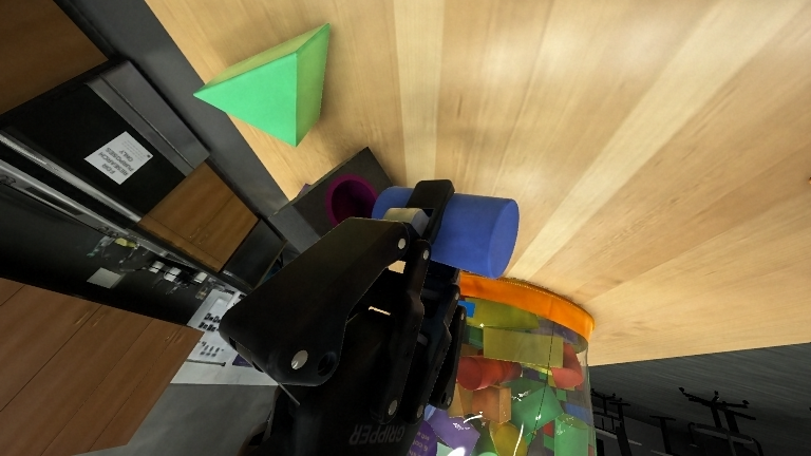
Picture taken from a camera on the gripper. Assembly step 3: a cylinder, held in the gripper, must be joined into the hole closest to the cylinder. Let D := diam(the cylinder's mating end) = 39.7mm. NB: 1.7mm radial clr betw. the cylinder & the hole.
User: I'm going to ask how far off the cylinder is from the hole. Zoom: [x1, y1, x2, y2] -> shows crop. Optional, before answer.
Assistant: [310, 80, 550, 320]
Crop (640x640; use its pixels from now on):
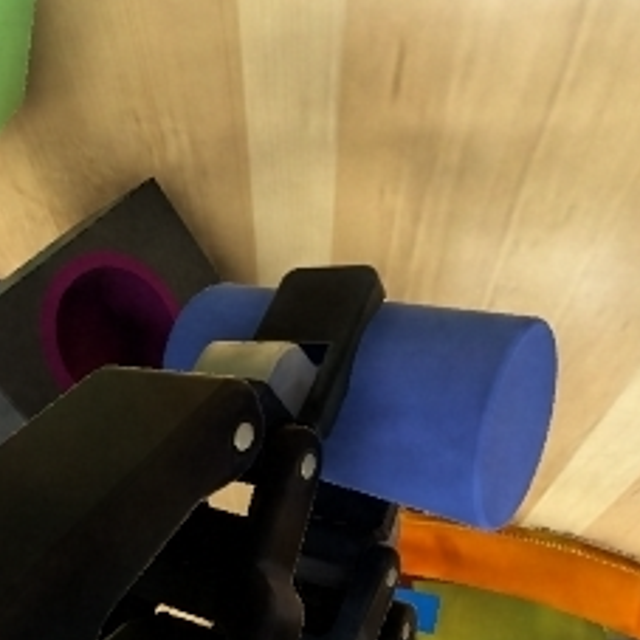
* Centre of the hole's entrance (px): (121,338)
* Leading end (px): (217,363)
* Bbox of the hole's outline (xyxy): [56, 266, 178, 411]
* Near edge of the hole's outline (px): (59,356)
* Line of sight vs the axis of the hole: 37°
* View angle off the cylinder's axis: 49°
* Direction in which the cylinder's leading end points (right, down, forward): [-0.77, -0.20, 0.61]
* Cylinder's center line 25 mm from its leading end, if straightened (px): (293,342)
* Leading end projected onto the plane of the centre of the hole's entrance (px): (125,388)

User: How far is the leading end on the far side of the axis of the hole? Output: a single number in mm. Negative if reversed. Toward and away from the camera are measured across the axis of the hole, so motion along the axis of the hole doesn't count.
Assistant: -4.5

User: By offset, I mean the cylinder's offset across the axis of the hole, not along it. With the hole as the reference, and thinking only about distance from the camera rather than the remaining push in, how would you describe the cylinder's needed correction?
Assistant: Further from the camera

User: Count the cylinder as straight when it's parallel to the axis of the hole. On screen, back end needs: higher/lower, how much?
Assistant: Higher, 21°

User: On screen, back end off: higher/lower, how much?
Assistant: Lower, 21°
